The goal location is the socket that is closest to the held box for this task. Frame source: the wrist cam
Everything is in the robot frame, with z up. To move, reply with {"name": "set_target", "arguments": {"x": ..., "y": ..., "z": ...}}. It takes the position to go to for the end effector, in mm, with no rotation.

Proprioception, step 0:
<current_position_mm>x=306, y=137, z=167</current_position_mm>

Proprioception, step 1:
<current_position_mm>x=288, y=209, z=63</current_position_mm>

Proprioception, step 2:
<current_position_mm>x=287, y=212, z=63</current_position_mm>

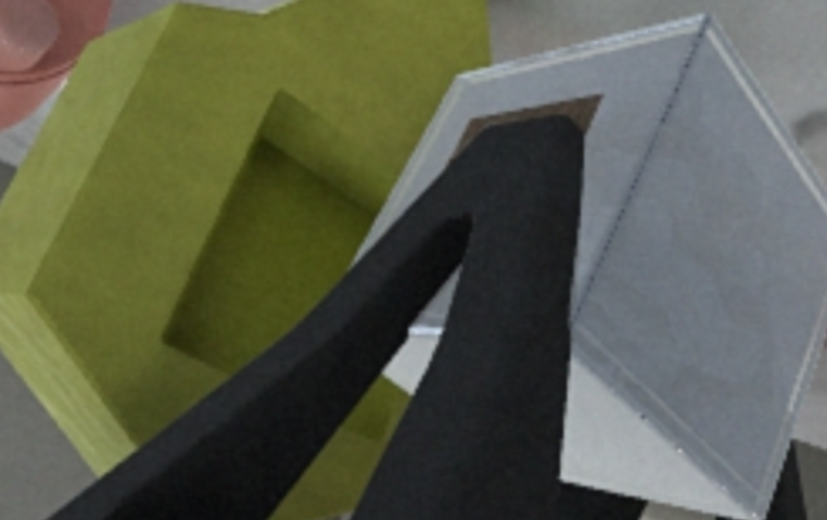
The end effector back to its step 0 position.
{"name": "set_target", "arguments": {"x": 306, "y": 137, "z": 167}}
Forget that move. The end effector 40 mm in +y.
{"name": "set_target", "arguments": {"x": 287, "y": 252, "z": 63}}
